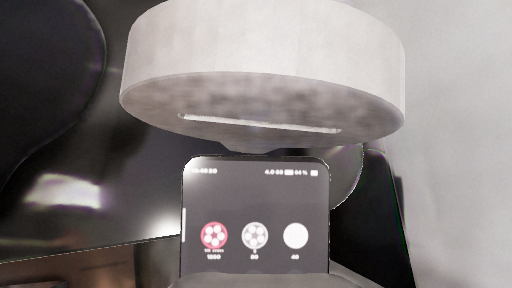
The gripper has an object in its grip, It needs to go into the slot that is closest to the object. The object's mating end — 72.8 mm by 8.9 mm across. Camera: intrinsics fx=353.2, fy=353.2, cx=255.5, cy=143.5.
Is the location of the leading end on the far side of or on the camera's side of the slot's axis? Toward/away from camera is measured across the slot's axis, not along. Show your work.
Leading end at [257, 155], slot at [260, 124]
Gap along the axis ≈ 11.8 mm
Pushed straight in, it lands at [259, 131]
Its miss has a component of 7.9 px away from the camera
Scale that way ≈ 0.47 px/mm
Offset = 7.9 / 0.47 = 16.8 mm
So: Far side

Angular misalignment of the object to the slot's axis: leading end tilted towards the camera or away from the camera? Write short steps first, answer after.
If it were straight, the object would be seen about 82° from end-on
It's seen about 90° from end-on
Its tail end leans 90 - 82 = 8° away from the camera, so its leading end points towards the camera
So: Towards

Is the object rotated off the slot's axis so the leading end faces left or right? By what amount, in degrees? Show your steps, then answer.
Leading end at [257, 155]
50 mm back along its center line: [255, 257]
If it were straight, that would be at [249, 260]
The difference has a component of 5.7 px right
At about 2.09 px/mm, that's 5.7 / 2.09 = 2.7 mm
Its tail end leans asin(2.7 / 50) = 3° that way, so its leading end points left
So: 3° left

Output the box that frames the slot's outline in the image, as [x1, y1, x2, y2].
[178, 113, 341, 133]

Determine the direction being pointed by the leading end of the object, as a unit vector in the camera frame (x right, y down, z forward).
[0.02, -1.00, 0.04]
